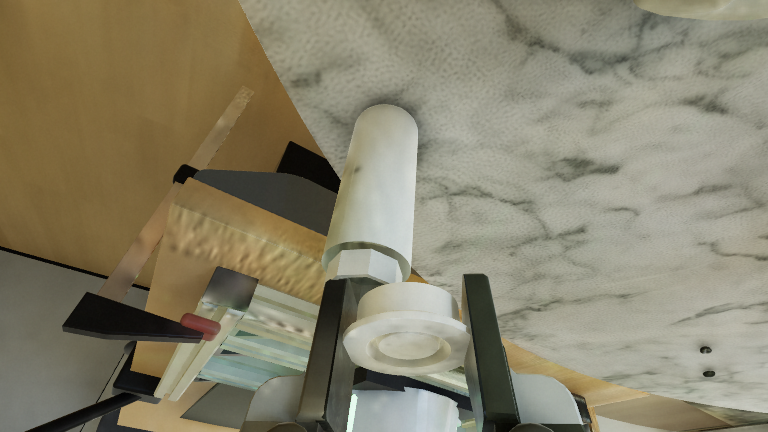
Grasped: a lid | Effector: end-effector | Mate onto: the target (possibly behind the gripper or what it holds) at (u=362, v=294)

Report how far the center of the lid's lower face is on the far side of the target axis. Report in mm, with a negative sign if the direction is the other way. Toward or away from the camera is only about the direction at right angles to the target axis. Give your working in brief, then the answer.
Leading end at [407, 309], target at [362, 294]
Gap along the axis ≈ 3.8 mm
Pushed straight on, it lands at [408, 297]
Its miss has a component of 2.0 px nearer to the camera
Scale that way ≈ 1.64 px/mm
Offset = 2.0 / 1.64 = 1.2 mm
=> -1.2

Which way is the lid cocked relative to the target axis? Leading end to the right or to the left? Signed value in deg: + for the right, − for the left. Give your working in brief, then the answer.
Leading end at [407, 309]
10 mm back along its center line: [408, 343]
If it were straight, that would be at [405, 343]
The difference has a component of 2.1 px to the right
At about 3.77 px/mm, that's 2.1 / 3.77 = 0.6 mm
Its tail end leans asin(0.6 / 10) = 3° that way, so its leading end points to the left
=> -3

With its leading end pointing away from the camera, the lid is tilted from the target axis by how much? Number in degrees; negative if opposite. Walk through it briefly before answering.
If it were straight, the lid would be seen about 64° from end-on
It's seen about 61° from end-on
Its tail end leans 64 - 61 = 3° nearer to the camera, so its leading end points further from the camera
=> 3
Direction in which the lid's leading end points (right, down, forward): [0.03, -0.72, 0.69]
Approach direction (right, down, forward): [0.09, -0.75, 0.65]
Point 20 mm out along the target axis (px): [351, 363]
